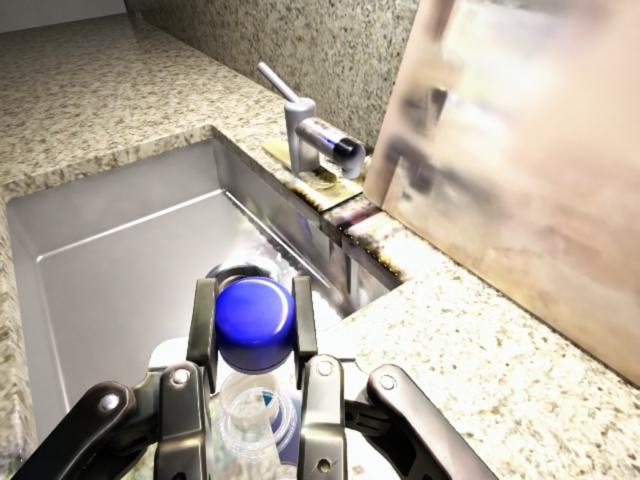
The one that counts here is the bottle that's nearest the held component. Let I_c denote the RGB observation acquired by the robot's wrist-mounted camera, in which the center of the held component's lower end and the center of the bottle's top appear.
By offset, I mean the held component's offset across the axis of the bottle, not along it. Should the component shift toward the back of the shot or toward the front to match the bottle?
Toward the front
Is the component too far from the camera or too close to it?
Too far from the camera, by 6 mm.
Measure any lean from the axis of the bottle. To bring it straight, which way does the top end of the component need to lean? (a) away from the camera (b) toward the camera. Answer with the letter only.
a
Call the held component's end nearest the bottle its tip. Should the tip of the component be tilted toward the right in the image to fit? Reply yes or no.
yes
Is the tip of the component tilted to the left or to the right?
The tip is tilted to the left.
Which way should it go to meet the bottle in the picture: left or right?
Left
